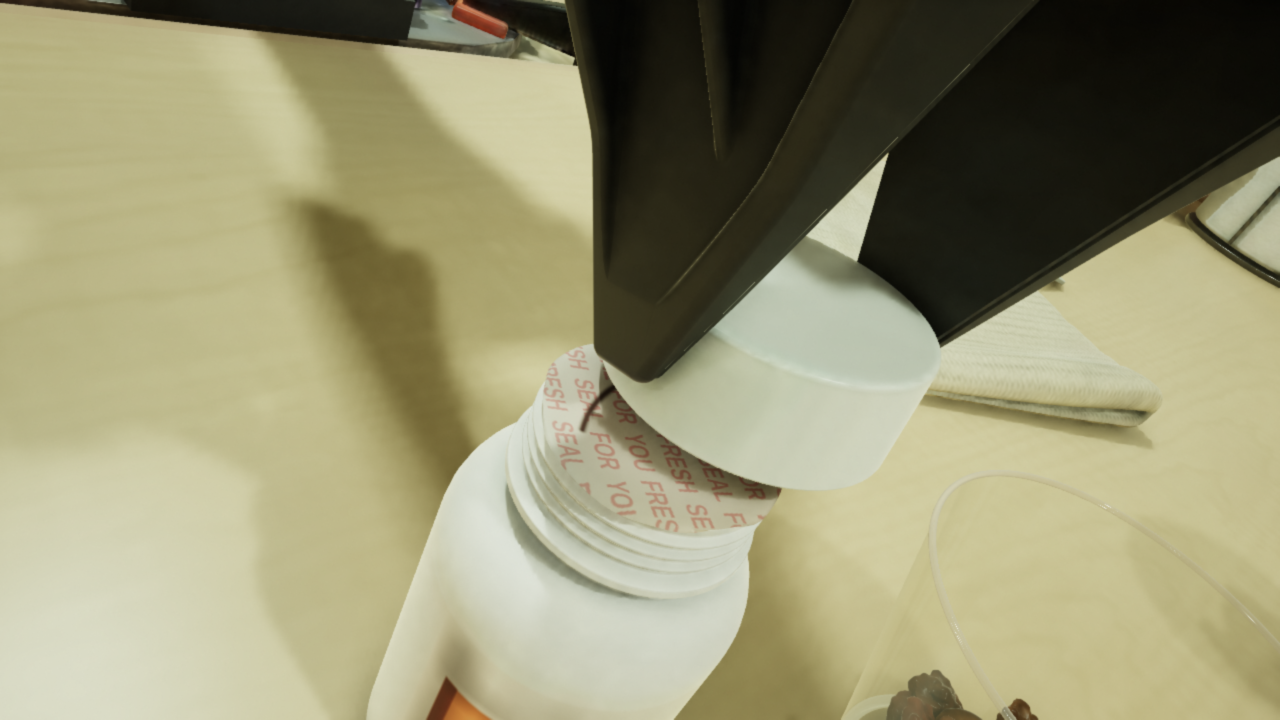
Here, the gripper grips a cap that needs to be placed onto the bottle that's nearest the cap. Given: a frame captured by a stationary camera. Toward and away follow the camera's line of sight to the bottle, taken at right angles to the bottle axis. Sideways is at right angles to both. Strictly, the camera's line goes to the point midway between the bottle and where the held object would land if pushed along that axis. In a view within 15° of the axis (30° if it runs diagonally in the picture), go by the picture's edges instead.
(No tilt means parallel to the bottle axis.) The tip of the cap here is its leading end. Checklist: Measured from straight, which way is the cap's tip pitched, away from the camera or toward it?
The tip is pitched 2° toward the camera.
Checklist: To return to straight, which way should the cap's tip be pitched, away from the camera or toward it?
The tip should be pitched 2° away from the camera.
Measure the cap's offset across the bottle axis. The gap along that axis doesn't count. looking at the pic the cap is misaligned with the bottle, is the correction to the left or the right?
to the left
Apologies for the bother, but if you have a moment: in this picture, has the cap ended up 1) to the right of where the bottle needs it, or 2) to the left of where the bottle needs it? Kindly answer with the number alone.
1
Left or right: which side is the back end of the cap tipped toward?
Left
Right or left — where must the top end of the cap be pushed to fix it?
It must be pushed to the right.
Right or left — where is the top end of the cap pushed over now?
It is pushed over to the left.
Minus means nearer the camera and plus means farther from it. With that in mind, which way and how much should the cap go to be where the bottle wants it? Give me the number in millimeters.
-11.6 mm
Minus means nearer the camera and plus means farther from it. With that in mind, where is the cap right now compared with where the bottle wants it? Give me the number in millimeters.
+11.6 mm
